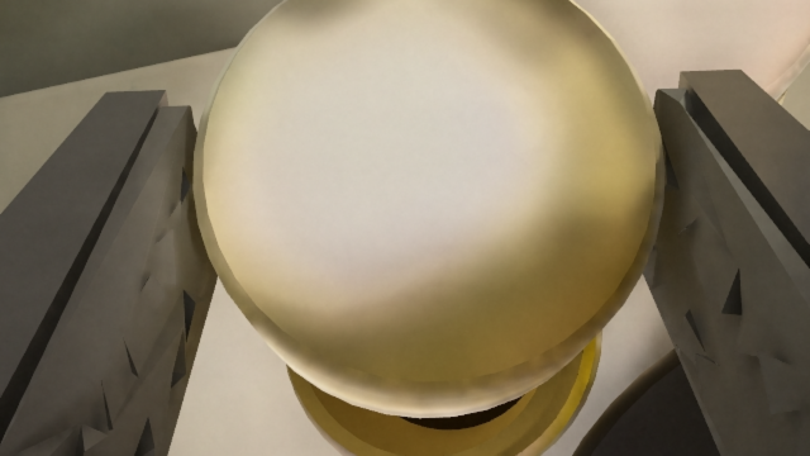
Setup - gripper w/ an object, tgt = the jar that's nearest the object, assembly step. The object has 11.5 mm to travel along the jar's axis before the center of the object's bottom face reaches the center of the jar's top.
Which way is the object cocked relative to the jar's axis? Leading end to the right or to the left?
Left

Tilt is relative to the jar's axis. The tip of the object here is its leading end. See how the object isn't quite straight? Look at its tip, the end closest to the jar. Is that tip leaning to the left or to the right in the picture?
Left

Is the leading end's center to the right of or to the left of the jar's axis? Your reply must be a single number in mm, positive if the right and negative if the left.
2

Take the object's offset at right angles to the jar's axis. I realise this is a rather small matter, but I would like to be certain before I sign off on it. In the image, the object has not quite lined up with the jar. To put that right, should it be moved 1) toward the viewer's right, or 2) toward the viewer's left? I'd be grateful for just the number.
2

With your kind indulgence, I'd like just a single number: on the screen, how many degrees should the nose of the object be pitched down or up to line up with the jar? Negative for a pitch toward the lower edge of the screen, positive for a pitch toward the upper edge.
+9°

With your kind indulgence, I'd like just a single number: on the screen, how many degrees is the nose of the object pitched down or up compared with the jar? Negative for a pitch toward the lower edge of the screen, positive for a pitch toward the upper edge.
-9°

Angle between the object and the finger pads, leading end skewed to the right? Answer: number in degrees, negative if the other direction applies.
0

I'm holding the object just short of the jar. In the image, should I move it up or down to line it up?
down
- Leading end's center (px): [425, 215]
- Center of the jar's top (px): [421, 326]
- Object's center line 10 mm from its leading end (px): [427, 175]
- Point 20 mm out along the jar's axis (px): [386, 324]
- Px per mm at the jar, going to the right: 10.9
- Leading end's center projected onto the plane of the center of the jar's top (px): [440, 231]
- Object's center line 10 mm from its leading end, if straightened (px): [408, 197]
